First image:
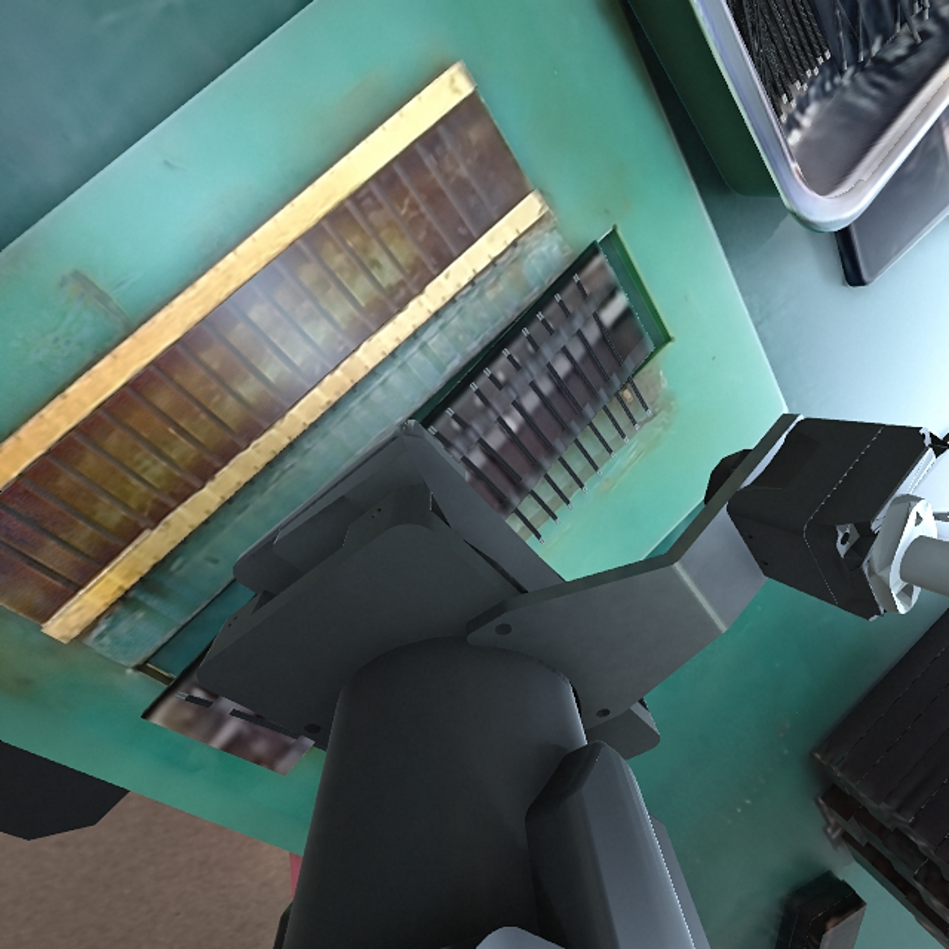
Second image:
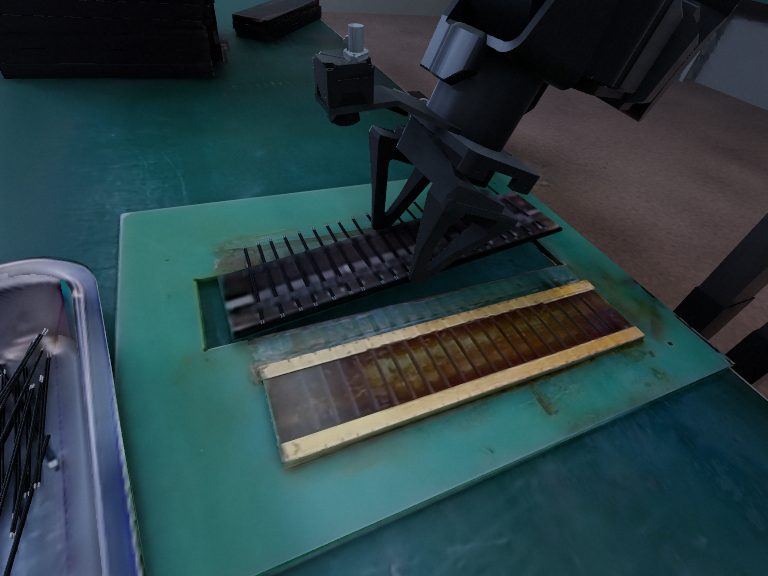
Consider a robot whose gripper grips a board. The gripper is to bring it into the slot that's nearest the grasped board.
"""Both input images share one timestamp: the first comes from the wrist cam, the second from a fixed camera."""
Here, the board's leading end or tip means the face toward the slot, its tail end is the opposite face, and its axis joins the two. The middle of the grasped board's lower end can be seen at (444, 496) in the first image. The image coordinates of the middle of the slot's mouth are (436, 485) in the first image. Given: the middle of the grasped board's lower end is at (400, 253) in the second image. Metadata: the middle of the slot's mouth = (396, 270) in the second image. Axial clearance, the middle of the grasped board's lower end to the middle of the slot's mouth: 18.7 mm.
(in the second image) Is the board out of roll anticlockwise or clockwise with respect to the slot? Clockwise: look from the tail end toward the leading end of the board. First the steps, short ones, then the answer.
Across its leading end, its midline runs from (225, 308) to (536, 211)
Matched to the slot, that would run from (224, 304) to (539, 213)
So it's rolled about 2° anticlockwise
Answer: anticlockwise
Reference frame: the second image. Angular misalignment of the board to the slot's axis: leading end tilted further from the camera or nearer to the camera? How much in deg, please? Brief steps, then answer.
If it were straight, the board would be seen about 51° from end-on
It's seen about 50° from end-on
Its tail end leans 51 - 50 = 1° nearer to the camera, so its leading end points further from the camera
Answer: 1 degree further
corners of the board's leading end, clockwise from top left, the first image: (592, 240), (651, 348), (285, 771), (141, 712)
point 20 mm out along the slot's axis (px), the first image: (446, 497)
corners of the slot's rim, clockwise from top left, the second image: (195, 279), (516, 220), (562, 263), (205, 350)
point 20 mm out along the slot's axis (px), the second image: (399, 252)
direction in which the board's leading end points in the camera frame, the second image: [0.01, 0.71, 0.71]
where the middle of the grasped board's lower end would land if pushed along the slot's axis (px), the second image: (397, 271)
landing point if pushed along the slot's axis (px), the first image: (434, 484)
